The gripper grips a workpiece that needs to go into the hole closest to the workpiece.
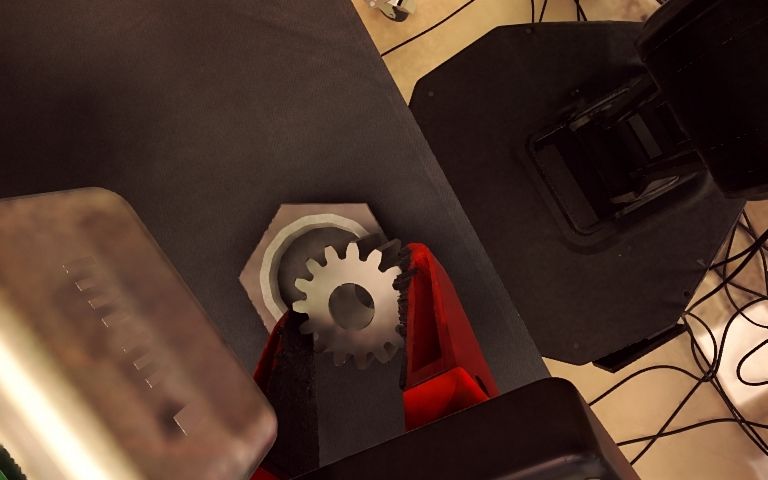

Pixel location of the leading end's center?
[374, 288]
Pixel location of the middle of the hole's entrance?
[323, 276]
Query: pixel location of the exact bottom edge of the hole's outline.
[323, 332]
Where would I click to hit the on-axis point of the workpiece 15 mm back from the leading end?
[361, 299]
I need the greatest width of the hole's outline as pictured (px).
110
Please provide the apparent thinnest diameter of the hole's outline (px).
108
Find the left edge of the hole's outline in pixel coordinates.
[268, 276]
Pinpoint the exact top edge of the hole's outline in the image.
[324, 222]
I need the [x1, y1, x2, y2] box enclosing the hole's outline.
[269, 222, 377, 331]
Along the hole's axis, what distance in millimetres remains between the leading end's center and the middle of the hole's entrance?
Unclear when looking along the axis: roughly 0 to 17 mm. A side view would help.
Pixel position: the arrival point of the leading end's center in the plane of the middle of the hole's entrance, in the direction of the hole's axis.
[374, 288]
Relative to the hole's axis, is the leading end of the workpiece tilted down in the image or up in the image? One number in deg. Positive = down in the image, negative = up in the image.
-12
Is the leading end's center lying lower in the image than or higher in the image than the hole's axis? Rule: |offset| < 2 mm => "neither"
lower
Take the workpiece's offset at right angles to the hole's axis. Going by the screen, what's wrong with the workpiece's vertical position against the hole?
It's low
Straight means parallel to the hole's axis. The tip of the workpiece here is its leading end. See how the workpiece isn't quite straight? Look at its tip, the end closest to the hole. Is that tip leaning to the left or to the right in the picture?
Right
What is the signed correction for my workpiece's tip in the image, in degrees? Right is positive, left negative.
-16°
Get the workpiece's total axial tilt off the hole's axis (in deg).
21
